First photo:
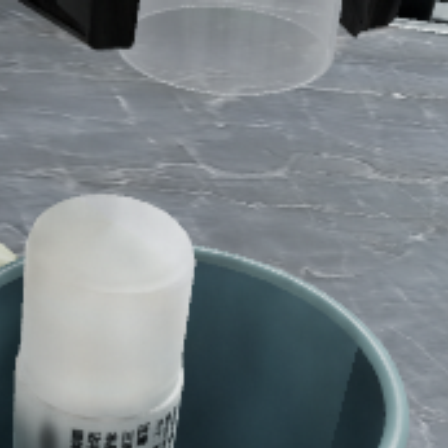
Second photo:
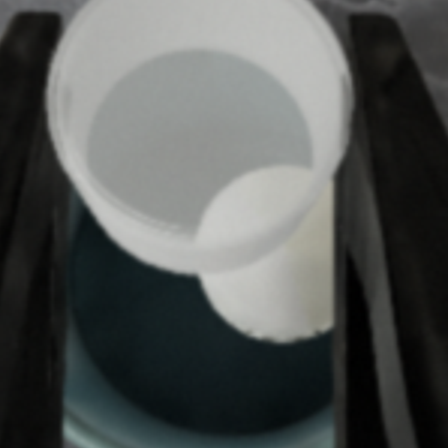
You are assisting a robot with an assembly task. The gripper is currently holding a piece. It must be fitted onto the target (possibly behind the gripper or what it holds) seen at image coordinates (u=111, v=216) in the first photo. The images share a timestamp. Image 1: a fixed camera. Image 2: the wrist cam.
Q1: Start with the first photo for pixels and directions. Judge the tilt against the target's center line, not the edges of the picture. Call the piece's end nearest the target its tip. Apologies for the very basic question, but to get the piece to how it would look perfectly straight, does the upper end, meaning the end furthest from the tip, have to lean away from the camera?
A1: Yes

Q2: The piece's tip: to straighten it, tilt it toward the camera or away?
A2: Toward, by 2°.

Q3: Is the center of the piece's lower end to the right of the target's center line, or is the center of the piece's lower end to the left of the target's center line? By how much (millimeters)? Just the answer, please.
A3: Right, 11.6 mm

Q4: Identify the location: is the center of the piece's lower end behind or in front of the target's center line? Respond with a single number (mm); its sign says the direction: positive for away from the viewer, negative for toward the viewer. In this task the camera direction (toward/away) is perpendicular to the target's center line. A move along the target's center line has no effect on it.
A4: -4.6

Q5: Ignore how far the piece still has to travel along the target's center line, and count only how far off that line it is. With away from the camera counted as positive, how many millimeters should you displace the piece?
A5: 4.6 mm

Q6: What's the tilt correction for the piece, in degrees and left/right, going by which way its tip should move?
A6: 3° left

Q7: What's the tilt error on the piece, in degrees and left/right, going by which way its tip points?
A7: 3° right
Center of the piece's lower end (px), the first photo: (224, 47)
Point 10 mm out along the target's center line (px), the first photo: (117, 149)
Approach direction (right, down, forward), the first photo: [-0.11, 0.76, 0.64]
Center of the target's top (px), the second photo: (283, 258)
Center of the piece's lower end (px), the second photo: (199, 156)
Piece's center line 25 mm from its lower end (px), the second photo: (200, 101)
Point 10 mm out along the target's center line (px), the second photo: (284, 251)
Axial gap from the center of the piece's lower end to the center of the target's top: 27.0 mm
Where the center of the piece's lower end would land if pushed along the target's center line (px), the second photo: (213, 192)
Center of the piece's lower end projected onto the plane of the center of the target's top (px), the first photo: (195, 244)
